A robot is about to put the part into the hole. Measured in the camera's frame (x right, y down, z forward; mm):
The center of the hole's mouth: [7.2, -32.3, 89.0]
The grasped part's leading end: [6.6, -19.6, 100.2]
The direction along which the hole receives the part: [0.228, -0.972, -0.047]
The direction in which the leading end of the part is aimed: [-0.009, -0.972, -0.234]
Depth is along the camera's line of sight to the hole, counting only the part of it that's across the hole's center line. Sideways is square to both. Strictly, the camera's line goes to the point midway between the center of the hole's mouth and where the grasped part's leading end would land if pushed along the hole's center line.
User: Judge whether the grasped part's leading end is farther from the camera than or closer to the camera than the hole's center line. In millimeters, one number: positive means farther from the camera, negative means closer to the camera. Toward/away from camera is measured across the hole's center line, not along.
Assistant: 11
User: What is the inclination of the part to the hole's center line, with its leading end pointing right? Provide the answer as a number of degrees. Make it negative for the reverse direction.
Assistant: -13
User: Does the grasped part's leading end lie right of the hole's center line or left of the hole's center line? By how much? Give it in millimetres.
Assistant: right, 2 mm
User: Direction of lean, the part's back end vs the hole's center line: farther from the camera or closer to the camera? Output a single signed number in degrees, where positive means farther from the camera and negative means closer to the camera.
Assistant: 11
